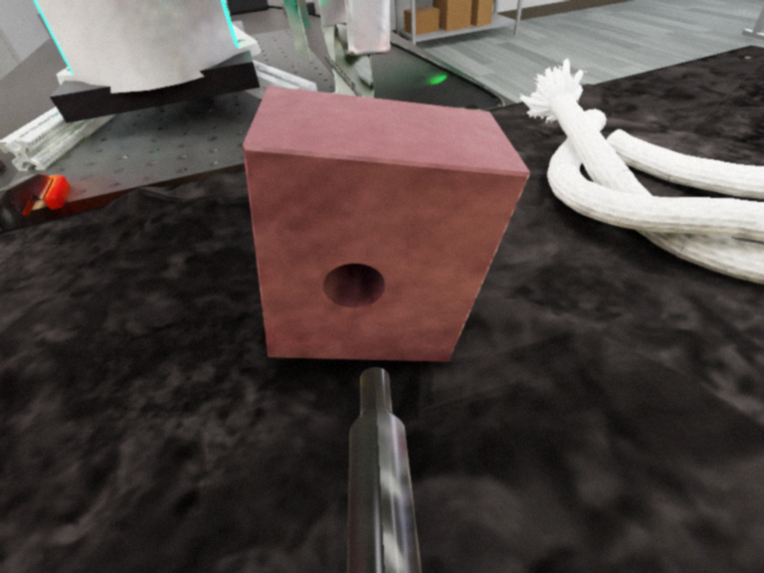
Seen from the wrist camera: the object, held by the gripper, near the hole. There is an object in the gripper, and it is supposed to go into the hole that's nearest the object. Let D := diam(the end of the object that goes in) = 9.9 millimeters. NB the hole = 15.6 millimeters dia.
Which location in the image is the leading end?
[374, 377]
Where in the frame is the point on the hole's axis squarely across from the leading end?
[356, 373]
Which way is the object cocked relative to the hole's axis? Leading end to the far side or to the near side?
far side
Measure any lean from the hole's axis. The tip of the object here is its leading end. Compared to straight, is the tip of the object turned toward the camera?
No
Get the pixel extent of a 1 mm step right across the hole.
4.0
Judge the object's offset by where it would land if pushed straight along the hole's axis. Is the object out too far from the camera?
Yes
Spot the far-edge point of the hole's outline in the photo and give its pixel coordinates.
[355, 307]
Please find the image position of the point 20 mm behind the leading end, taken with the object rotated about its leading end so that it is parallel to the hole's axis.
[380, 478]
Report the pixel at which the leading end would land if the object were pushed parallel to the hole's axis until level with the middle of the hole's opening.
[369, 290]
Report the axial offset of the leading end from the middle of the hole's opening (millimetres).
25
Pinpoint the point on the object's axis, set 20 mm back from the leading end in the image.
[379, 467]
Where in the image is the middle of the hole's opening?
[354, 286]
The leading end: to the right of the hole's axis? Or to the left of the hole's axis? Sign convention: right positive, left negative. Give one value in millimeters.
4
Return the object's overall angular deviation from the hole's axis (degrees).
11
